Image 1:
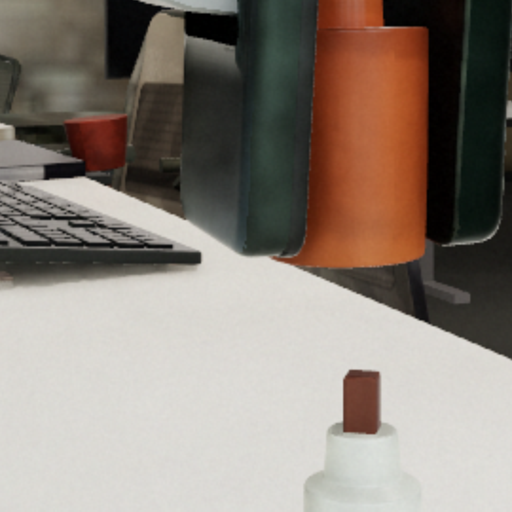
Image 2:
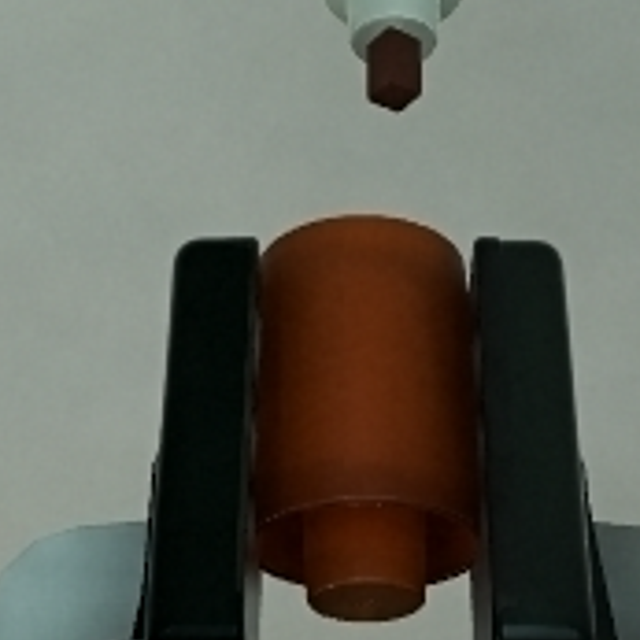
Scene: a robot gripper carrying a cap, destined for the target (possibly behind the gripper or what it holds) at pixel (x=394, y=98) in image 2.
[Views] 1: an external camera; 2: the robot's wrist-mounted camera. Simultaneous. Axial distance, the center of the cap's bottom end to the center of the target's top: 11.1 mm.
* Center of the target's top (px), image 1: [362, 373]
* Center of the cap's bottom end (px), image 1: [345, 254]
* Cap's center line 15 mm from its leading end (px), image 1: [342, 123]
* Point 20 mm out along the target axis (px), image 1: [361, 186]
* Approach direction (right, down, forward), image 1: [0.01, 1.00, 0.04]
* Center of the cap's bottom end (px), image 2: [360, 269]
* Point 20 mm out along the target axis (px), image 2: [397, 300]
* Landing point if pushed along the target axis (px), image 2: [360, 164]
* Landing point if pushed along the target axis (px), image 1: [345, 351]

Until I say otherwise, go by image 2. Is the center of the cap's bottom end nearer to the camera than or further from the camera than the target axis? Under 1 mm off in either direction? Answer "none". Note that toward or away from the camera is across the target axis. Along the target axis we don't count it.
Further

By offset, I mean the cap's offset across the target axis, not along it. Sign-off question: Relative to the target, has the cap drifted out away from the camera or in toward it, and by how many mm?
Out away from the camera, 9.9 mm

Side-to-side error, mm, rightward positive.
-3.0 mm

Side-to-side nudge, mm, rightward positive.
3.0 mm
